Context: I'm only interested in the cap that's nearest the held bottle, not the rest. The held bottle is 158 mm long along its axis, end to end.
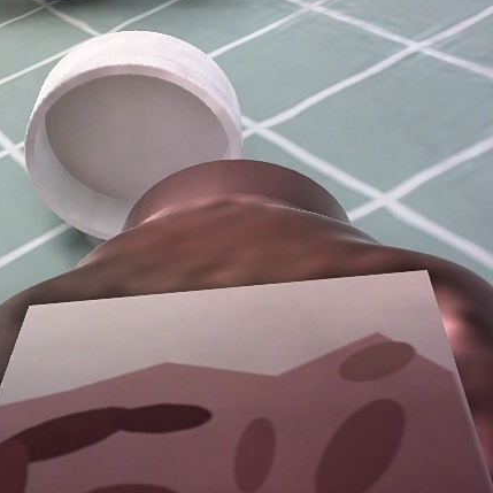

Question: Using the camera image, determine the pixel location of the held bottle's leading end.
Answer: [233, 258]
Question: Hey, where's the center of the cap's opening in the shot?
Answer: [130, 162]
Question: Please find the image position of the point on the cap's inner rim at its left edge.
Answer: [33, 155]
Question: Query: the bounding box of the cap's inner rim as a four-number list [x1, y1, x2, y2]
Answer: [35, 74, 230, 236]
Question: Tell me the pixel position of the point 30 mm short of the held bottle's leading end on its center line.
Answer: [233, 396]
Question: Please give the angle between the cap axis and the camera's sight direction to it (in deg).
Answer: 35 degrees
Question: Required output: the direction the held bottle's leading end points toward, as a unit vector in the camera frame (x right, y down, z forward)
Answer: [0.19, -0.57, 0.80]
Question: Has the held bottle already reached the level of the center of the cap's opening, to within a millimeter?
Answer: no
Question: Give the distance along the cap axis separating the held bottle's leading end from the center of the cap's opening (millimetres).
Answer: 26.3 mm
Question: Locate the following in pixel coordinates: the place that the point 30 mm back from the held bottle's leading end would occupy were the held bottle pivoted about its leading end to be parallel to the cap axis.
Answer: [233, 413]
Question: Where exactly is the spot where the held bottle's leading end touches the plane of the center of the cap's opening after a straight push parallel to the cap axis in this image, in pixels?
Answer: [233, 161]
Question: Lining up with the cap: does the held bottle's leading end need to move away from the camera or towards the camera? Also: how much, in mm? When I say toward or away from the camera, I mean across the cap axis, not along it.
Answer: away, 1.6 mm
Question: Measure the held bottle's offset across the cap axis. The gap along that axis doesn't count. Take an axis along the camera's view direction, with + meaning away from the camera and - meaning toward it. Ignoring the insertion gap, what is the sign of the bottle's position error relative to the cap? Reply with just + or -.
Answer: -
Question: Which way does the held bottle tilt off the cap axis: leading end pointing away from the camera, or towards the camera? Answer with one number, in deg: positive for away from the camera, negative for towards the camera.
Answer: 6
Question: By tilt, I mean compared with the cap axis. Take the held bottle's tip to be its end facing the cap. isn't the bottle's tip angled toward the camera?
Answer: no
